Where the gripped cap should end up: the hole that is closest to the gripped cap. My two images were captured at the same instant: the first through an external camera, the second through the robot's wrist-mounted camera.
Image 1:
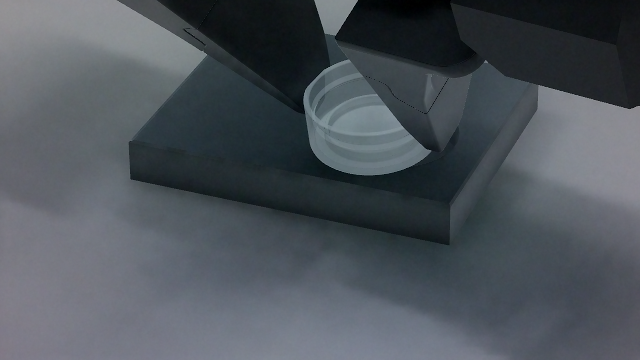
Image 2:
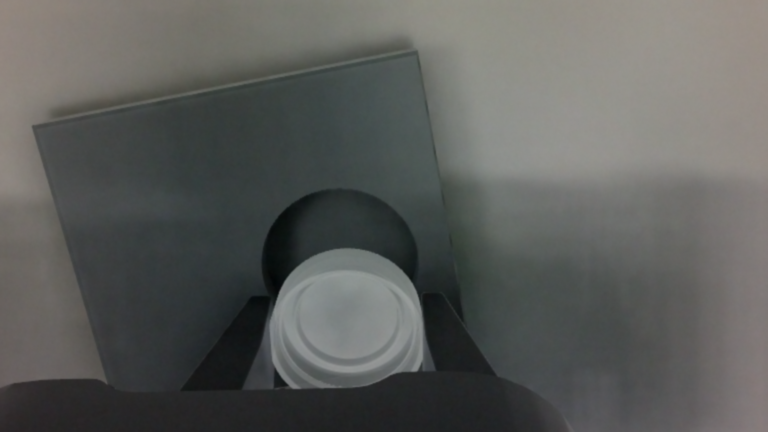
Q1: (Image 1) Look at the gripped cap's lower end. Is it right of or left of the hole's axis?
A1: Left

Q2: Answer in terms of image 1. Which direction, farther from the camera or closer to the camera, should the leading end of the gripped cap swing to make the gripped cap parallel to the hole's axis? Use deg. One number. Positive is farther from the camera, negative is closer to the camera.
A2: -6

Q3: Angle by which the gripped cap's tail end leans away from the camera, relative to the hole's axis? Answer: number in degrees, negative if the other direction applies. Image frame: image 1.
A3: -6

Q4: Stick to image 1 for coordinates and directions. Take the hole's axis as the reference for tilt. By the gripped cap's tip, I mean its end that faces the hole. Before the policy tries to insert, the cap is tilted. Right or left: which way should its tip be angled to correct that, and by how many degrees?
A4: Left, 4 degrees

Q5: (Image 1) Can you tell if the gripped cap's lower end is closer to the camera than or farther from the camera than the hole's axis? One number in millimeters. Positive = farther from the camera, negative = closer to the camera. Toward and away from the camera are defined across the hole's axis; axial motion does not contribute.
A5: -8.6
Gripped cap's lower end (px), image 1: (374, 136)
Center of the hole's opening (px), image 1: (388, 131)
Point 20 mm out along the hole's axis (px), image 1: (389, 54)
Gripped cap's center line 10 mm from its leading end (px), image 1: (371, 101)
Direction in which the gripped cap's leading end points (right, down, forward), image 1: [0.08, 0.79, 0.61]
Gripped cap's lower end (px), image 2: (348, 312)
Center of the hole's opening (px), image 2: (340, 265)
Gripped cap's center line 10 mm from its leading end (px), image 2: (346, 337)
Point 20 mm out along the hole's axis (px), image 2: (336, 298)
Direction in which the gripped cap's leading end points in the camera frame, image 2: [-0.01, -0.37, 0.93]
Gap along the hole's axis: 3.7 mm
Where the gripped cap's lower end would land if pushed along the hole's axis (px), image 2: (349, 306)
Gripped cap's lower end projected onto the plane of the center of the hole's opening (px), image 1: (374, 151)

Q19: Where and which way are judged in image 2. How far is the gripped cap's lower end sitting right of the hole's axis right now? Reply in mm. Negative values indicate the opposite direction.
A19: 2.6

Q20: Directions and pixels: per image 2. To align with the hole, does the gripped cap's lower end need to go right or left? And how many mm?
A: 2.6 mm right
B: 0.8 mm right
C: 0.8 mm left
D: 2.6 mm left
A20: D
